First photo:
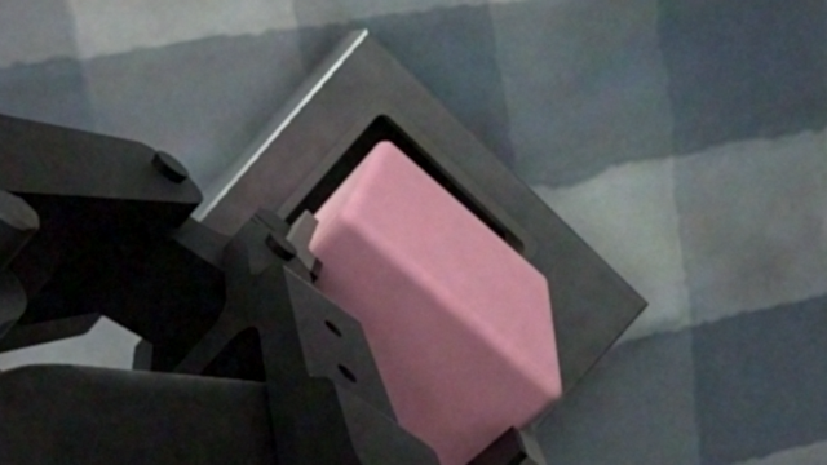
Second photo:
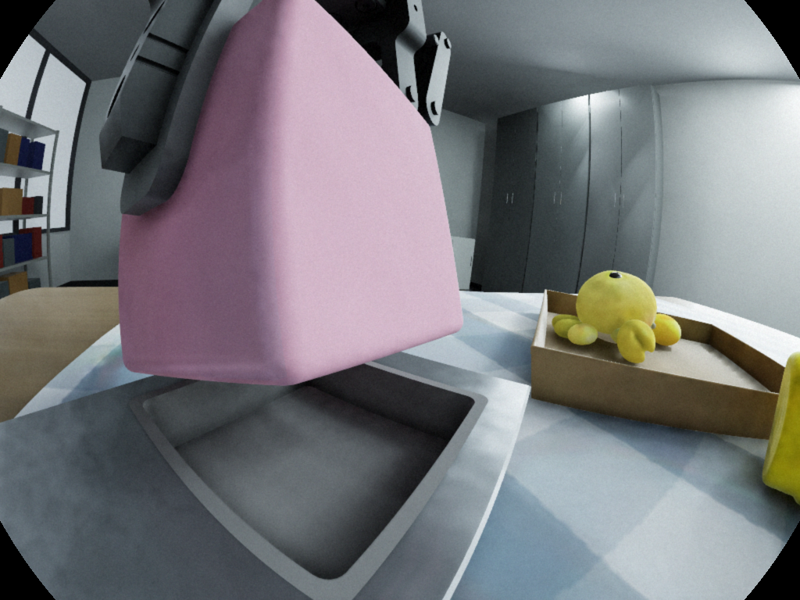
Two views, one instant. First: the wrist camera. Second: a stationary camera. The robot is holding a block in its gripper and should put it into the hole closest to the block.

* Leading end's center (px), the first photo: (397, 283)
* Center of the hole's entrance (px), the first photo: (388, 260)
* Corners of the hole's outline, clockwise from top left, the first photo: (381, 109), (528, 247), (393, 398), (235, 273)
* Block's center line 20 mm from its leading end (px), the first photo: (386, 322)
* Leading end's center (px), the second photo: (293, 356)
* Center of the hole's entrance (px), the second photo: (309, 410)
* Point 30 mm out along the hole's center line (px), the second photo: (311, 249)
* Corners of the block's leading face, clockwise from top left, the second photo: (123, 373), (295, 348), (466, 331), (289, 392)
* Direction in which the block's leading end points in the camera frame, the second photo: [0.13, 0.99, -0.07]
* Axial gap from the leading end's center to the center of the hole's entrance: 11 mm
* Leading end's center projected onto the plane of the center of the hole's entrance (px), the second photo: (296, 410)
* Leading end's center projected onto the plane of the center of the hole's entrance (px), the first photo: (387, 270)

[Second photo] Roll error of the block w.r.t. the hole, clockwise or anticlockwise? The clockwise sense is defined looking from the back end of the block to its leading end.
Anticlockwise

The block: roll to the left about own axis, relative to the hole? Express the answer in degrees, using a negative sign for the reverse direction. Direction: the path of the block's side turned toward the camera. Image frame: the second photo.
-3

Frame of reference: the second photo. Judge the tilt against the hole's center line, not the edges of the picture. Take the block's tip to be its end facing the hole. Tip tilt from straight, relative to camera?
20° toward the camera.

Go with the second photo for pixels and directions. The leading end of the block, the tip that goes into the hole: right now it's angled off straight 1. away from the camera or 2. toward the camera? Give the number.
2

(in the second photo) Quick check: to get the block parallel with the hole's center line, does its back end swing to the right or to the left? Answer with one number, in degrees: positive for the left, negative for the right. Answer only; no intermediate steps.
-7

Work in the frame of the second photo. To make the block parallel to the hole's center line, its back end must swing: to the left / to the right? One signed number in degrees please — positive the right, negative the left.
7
